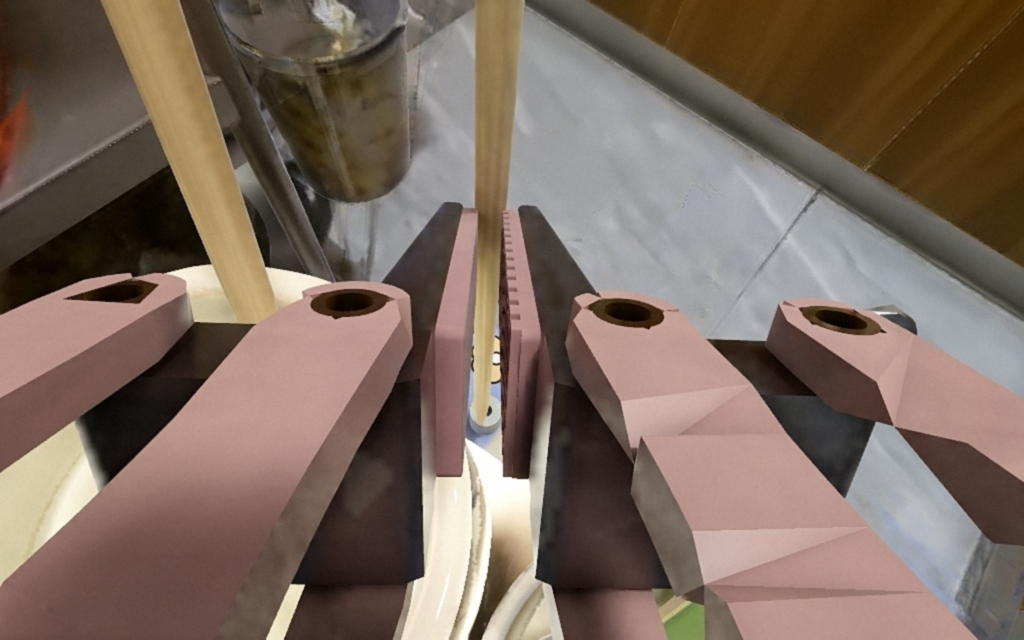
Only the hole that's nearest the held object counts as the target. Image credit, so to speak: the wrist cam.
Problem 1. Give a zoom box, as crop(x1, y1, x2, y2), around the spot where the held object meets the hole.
crop(420, 370, 520, 470)
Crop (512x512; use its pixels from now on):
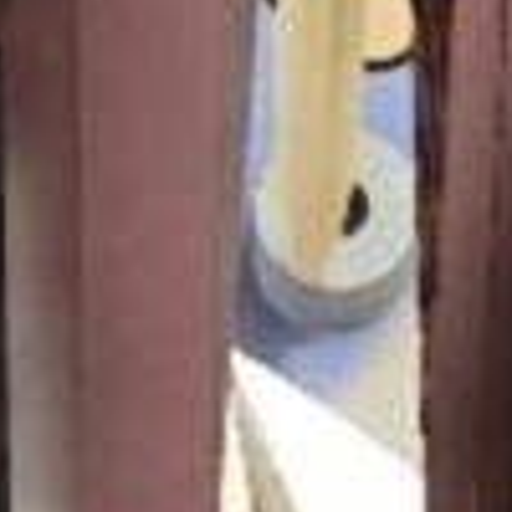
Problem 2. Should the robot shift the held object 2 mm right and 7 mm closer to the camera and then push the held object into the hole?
No. That move goes the wrong way. Swing the held object's rear end 2 deg closer to the camera, pivoting on its leading end. Move the held object 2 mm right and 7 mm farther from the camera. Then slide it straight in.
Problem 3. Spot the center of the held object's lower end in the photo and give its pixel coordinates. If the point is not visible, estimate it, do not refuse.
x=310, y=266
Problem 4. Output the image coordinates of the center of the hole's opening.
x=337, y=206
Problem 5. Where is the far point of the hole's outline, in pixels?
x=339, y=176
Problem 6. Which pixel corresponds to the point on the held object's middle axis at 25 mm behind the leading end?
x=314, y=168
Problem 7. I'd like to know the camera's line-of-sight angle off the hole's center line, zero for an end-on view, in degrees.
16
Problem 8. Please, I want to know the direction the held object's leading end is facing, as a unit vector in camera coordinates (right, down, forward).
[-0.07, 0.47, 0.88]
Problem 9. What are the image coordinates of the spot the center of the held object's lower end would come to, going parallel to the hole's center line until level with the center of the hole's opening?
x=309, y=285
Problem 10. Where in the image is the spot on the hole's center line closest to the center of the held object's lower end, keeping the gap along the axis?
x=339, y=186
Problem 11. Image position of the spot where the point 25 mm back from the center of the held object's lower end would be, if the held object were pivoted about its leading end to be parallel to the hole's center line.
x=315, y=181
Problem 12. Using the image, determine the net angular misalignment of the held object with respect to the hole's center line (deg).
2
